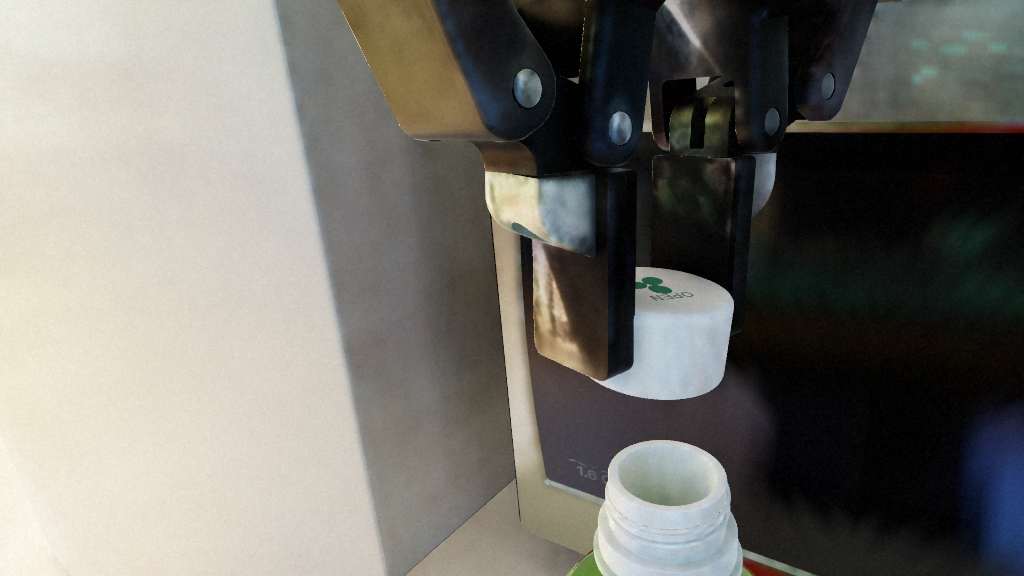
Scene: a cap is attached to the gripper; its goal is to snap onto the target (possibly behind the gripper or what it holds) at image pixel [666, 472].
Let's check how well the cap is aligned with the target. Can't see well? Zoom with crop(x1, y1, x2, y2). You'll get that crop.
crop(460, 246, 790, 576)
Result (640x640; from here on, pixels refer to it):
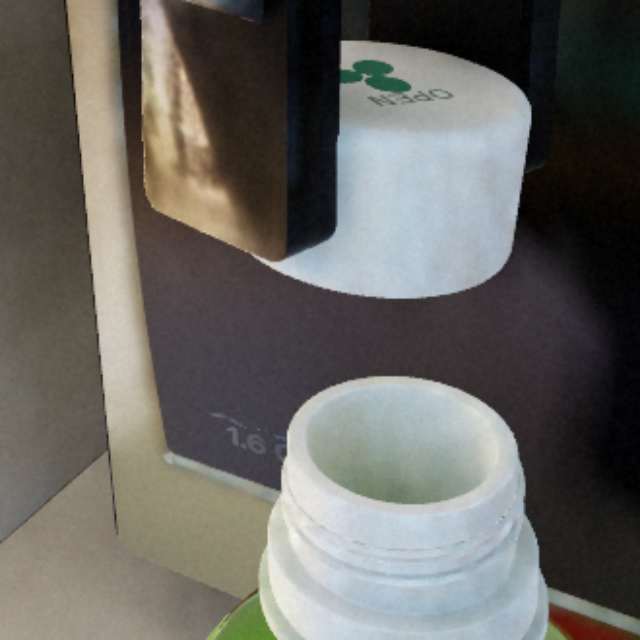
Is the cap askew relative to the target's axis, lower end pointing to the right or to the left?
Left
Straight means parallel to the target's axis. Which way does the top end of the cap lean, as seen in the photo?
Right
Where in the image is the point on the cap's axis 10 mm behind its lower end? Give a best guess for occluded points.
(374, 147)
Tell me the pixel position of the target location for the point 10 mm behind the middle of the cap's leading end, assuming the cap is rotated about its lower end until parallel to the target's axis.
(364, 148)
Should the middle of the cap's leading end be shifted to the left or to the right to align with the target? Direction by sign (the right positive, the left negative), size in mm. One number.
3.7
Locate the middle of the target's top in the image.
(400, 439)
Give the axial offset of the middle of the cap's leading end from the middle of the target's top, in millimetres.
23.5
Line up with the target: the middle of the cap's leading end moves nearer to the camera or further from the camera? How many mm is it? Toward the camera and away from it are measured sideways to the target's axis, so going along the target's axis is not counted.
4.1 mm nearer
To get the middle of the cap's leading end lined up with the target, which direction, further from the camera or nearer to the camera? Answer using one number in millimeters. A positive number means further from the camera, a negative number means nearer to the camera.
-4.1
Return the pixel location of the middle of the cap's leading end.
(364, 233)
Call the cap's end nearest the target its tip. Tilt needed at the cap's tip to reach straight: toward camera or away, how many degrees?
Away, 2°
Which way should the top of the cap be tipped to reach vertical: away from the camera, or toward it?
toward
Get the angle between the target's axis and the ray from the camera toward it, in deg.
53
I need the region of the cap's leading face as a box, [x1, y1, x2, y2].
[225, 175, 509, 303]
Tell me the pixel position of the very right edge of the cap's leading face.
(509, 250)
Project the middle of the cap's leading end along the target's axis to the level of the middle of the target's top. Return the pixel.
(366, 415)
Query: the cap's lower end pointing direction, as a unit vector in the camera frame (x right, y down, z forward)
[-0.03, 0.94, 0.34]
